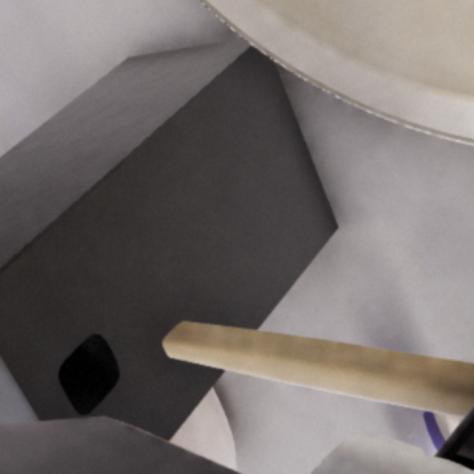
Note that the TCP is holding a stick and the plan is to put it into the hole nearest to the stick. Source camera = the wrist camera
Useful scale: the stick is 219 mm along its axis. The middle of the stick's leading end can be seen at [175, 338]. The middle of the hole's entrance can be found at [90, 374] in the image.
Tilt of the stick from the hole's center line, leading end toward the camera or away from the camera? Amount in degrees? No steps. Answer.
away, 6°
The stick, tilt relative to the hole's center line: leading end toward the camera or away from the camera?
away
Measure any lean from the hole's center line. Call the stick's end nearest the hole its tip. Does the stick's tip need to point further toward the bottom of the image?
Yes
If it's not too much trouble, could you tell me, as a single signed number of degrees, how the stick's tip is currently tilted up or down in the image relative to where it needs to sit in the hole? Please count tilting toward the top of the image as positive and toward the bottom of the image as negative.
+3°
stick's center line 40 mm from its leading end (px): [417, 380]
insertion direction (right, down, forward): [-0.75, 0.01, 0.66]
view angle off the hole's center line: 43°
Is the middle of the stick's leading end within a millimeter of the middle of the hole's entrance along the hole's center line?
no
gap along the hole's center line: 16.3 mm
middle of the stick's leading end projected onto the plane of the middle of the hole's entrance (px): [95, 330]
